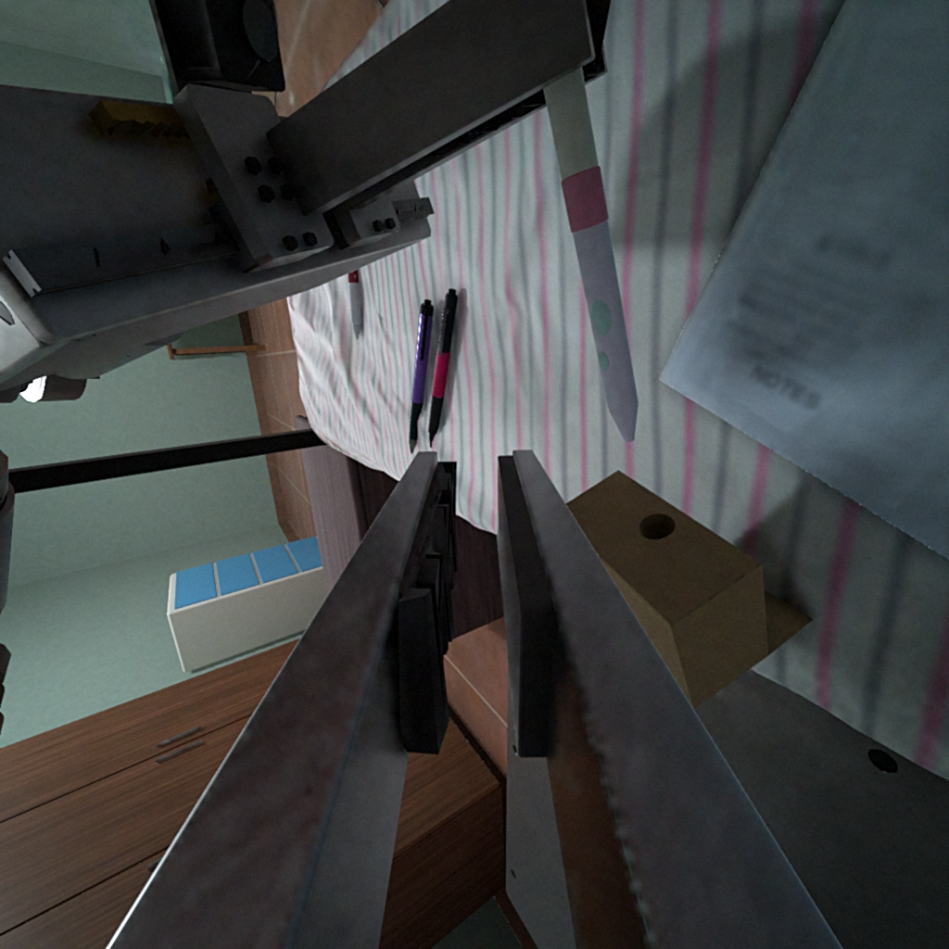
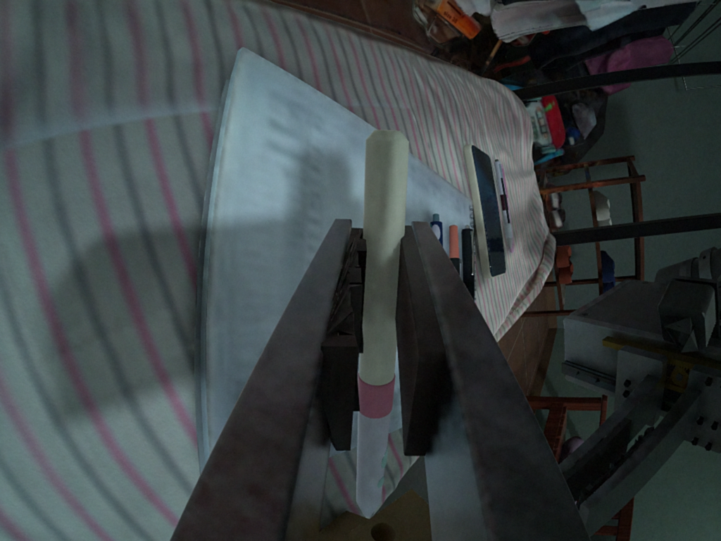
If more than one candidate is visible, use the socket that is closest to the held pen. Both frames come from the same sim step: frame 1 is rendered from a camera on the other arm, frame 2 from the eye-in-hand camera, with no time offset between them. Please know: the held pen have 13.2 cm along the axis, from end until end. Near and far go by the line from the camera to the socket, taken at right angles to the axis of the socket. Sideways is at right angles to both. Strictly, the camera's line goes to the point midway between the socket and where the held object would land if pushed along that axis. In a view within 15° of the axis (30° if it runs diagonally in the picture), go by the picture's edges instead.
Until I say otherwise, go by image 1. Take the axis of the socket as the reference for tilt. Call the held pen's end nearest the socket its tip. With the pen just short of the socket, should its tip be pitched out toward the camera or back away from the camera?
Back away from the camera
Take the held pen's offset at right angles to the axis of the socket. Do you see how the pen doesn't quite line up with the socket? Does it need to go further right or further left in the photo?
It needs to go further right.
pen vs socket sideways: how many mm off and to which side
1.3 mm, left
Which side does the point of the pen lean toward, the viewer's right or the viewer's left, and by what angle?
The viewer's left, 4°
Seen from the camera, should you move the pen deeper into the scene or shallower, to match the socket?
Shallower
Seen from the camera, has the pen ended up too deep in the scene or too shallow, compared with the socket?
Too deep
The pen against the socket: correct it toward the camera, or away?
toward the camera
